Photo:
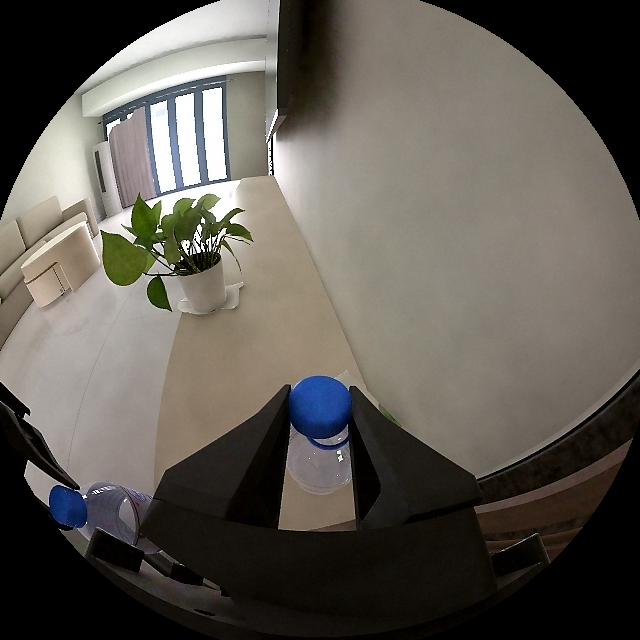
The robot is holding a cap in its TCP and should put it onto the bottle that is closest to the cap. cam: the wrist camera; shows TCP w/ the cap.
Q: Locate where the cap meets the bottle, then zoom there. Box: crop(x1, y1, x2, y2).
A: crop(260, 370, 370, 480)
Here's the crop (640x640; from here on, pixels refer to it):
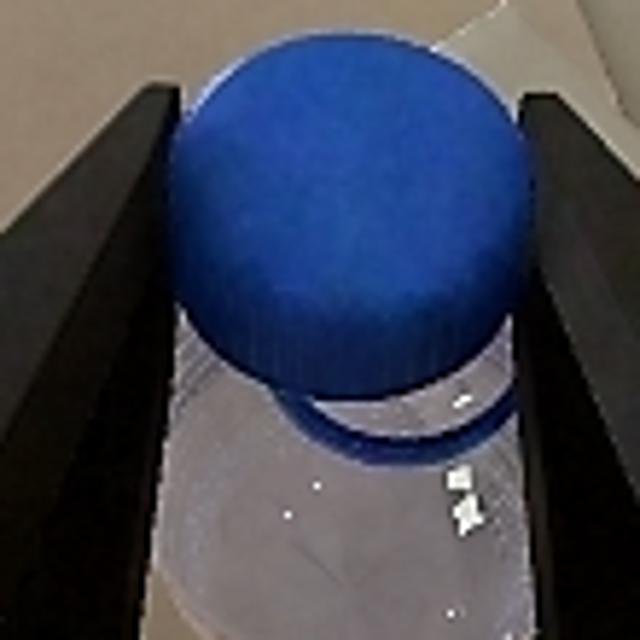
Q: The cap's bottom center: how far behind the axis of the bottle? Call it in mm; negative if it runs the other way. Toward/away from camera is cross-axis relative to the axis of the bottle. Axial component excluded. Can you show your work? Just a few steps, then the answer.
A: Bottom at (346, 250), bottle at (408, 280)
Gap along the axis ≈ 15.1 mm
Pushed straight on, it lands at (341, 314)
Its miss has a component of 41.1 px toward the viewer
Scale that way ≈ 9.58 px/mm
Offset = 41.1 / 9.58 = 4.3 mm
So: -4.3
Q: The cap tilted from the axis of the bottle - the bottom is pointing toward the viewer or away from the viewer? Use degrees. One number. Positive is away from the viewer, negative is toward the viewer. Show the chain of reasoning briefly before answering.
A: If it were straight, the cap would be seen about 24° from end-on
It's seen about 33° from end-on
Its upper end leans 33 - 24 = 9° away from the viewer, so its bottom points toward the viewer
So: -9
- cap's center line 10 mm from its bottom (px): (349, 182)
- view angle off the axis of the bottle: 23°
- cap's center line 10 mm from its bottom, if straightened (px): (349, 199)
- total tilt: 9°
